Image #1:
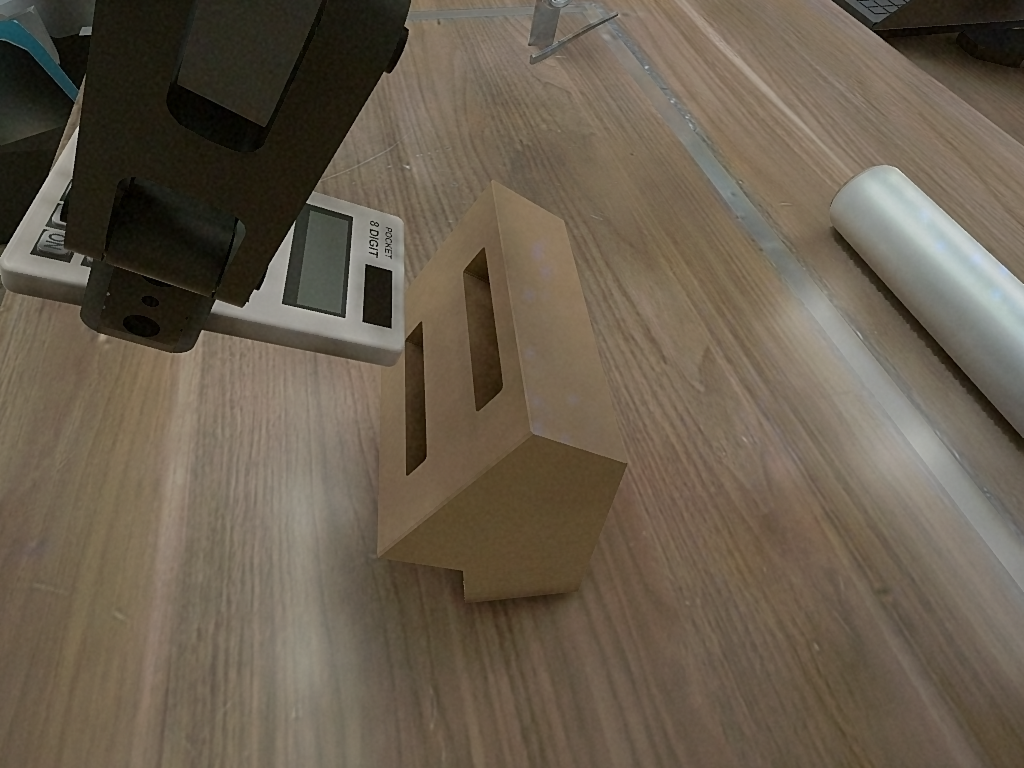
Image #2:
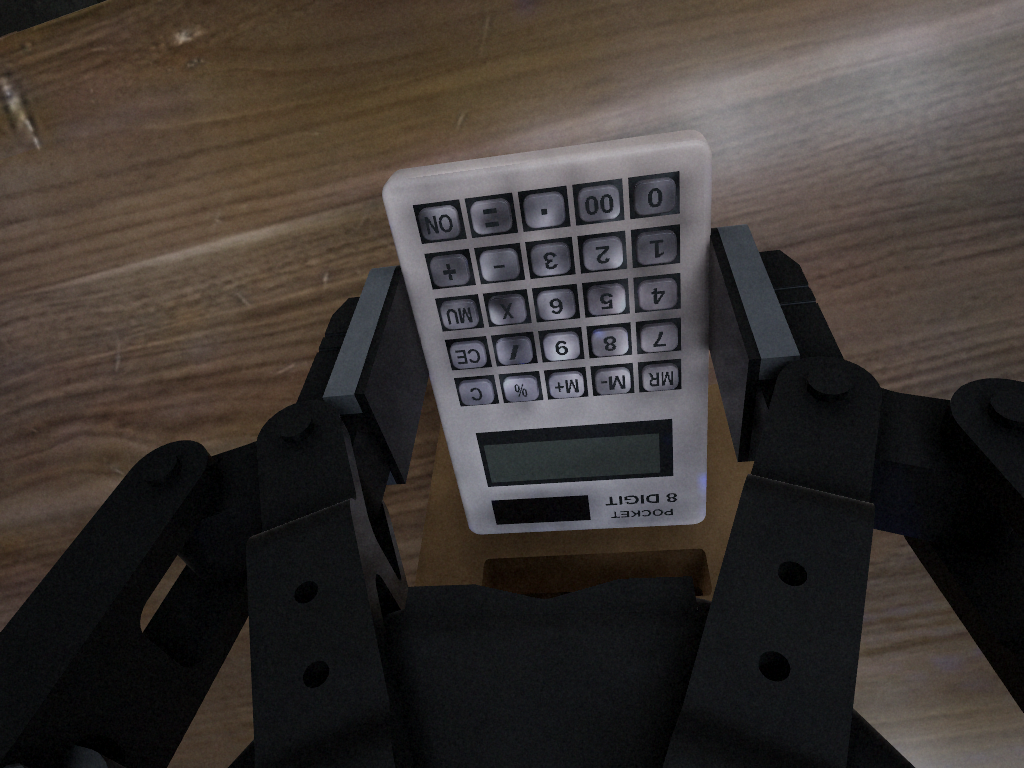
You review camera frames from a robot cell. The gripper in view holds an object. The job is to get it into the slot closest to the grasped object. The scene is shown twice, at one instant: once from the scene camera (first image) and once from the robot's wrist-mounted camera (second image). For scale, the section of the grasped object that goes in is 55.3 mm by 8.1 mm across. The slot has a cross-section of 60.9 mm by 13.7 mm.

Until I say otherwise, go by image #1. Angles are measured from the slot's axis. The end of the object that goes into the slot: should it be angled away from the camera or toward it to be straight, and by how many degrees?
Away from the camera, 7°
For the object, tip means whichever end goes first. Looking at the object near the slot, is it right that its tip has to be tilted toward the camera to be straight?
No
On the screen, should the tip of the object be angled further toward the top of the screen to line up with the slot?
No
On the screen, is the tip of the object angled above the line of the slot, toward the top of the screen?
Yes
